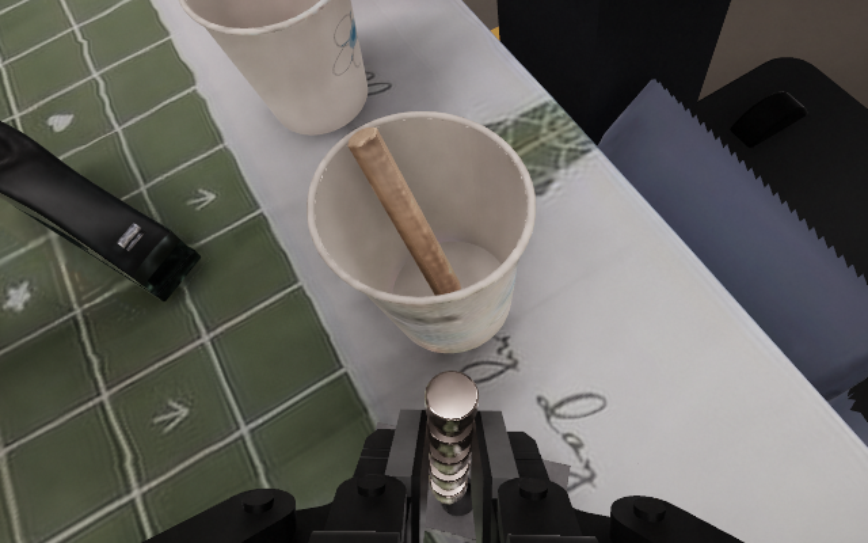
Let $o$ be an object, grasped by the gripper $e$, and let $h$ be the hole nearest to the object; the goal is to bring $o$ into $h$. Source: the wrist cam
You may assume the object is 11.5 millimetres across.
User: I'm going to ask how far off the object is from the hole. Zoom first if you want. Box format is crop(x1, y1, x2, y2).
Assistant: crop(370, 403, 510, 543)
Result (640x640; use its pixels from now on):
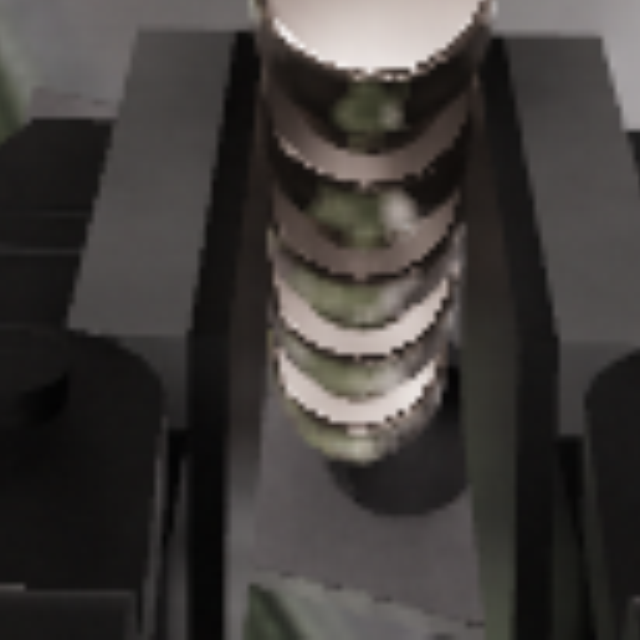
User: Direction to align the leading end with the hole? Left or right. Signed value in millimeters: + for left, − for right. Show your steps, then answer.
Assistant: Leading end at (355, 404), hole at (402, 420)
Gap along the axis ≈ 10.5 mm
Pushed straight in, it lands at (373, 423)
Its miss has a component of 29.0 px left
Scale that way ≈ 13.81 px/mm
Offset = 29.0 / 13.81 = 2.1 mm
Answer: -2.1
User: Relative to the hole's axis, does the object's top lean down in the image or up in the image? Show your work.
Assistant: Leading end at (355, 404)
50 mm back along its center line: (365, 166)
If it were straight, that would be at (241, 285)
The difference has a component of 117.8 px up in the image
At about 18.89 px/mm, that's 117.8 / 18.89 = 6.2 mm
Its top leans asin(6.2 / 50) = 7° that way, so its leading end points down in the image
Answer: up
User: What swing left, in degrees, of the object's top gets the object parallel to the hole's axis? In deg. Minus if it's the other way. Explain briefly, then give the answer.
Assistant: Leading end at (355, 404)
50 mm back along its center line: (365, 166)
If it were straight, that would be at (241, 285)
The difference has a component of 122.0 px right
At about 18.31 px/mm, that's 122.0 / 18.31 = 6.7 mm
Its top leans asin(6.7 / 50) = 8° that way, so its leading end points left
Answer: 8
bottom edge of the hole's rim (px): (404, 517)
